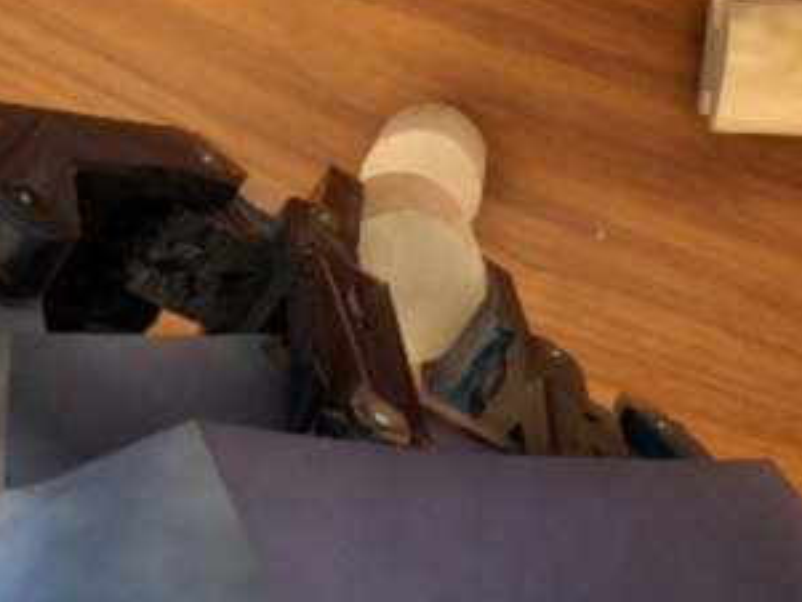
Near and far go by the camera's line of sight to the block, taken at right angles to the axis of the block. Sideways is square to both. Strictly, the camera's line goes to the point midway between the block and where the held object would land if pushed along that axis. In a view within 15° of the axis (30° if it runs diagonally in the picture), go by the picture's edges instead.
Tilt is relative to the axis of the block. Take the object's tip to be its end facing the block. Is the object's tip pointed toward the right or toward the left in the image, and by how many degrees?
Toward the left, 7°
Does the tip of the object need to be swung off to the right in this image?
Yes.
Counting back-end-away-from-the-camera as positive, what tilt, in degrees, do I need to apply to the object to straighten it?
6 degrees
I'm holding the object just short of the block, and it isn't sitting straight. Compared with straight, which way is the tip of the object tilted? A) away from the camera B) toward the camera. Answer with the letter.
A
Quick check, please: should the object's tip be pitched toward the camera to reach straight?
Yes
